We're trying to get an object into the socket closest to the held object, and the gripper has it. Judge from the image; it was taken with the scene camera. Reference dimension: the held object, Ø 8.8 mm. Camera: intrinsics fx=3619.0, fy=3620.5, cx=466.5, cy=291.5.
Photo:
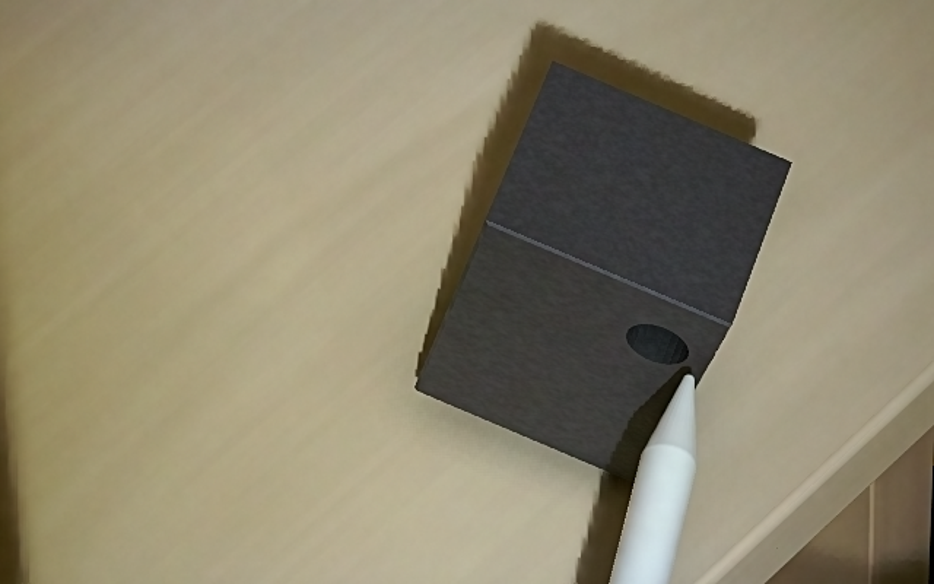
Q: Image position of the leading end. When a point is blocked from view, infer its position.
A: [689, 376]
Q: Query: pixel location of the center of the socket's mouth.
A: [657, 344]
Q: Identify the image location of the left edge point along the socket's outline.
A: [626, 332]
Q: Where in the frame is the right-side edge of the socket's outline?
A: [688, 356]
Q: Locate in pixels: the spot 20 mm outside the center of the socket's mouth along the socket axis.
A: [619, 444]
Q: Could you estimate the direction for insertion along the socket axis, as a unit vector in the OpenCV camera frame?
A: [0.33, -0.78, 0.53]
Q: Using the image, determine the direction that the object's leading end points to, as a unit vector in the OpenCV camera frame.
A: [0.23, -0.77, 0.59]
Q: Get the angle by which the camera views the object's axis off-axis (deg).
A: 54°
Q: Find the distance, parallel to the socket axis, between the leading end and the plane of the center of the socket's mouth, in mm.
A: 5 mm
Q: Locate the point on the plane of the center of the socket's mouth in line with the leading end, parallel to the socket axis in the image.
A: [699, 349]
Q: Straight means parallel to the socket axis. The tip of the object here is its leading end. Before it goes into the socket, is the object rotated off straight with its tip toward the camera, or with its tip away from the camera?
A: It's rotated with its tip away from the camera.
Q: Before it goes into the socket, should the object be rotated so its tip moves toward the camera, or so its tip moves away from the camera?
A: It should be rotated so its tip moves toward the camera.
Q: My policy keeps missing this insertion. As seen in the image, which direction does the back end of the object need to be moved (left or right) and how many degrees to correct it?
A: Left, 5 degrees
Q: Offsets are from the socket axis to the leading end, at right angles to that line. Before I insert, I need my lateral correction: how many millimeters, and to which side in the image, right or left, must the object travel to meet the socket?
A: 7 mm, left
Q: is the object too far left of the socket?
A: no
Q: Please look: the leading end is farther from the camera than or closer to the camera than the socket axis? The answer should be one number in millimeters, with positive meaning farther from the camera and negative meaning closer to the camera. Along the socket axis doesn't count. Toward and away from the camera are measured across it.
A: -3
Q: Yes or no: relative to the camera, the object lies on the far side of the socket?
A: No
